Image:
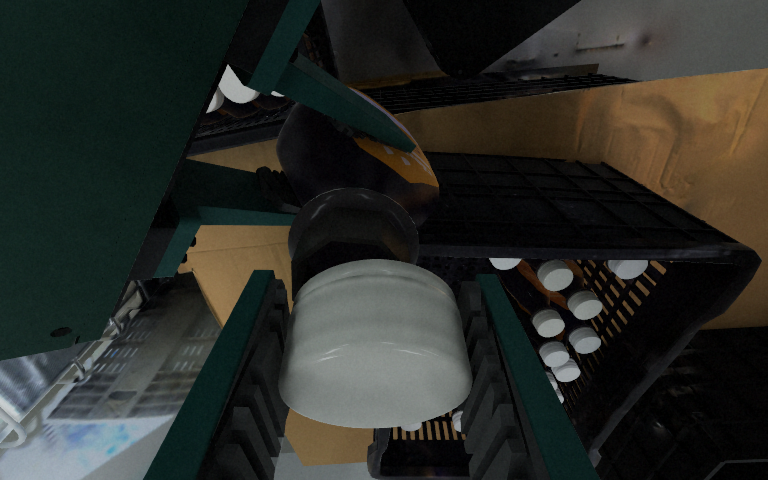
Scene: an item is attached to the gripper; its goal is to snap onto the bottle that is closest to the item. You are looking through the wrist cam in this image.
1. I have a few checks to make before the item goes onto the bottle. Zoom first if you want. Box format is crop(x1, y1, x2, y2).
crop(170, 120, 490, 440)
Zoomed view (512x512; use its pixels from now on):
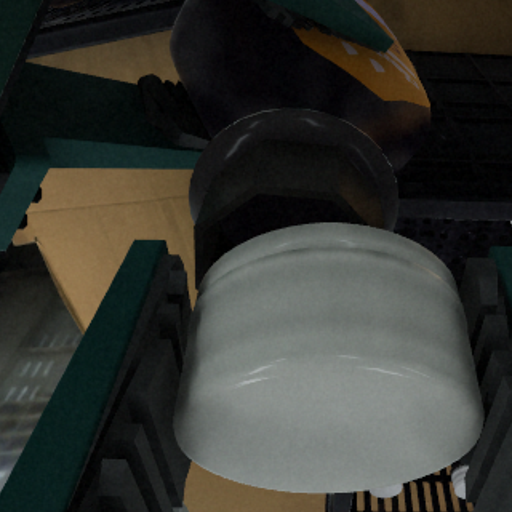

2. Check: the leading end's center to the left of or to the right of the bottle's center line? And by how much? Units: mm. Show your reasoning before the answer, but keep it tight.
Leading end at x=328, y=309, bottle at x=289, y=268
Gap along the axis ≈ 8.9 mm
Pushed straight on, it lands at x=329, y=269
Its miss has a component of 39.3 px to the right
Scale that way ≈ 6.34 px/mm
Offset = 39.3 / 6.34 = 6.2 mm
Answer: 6.2 mm right

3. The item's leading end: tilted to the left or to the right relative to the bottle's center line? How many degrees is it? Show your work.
Leading end at x=328, y=309
10 mm back along its center line: x=329, y=374
If it were straight, that would be at x=327, y=365
The difference has a component of 2.5 px to the right
At about 7.78 px/mm, that's 2.5 / 7.78 = 0.3 mm
Its rear end leans asin(0.3 / 10) = 2° that way, so its leading end points to the left
Answer: 2° left

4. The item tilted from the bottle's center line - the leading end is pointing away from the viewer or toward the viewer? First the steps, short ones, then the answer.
If it were straight, the item would be seen about 44° from end-on
It's seen about 55° from end-on
Its rear end leans 55 - 44 = 11° away from the viewer, so its leading end points toward the viewer
Answer: Toward
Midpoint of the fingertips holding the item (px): x=328, y=308
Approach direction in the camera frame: [-0.01, -0.52, 0.85]
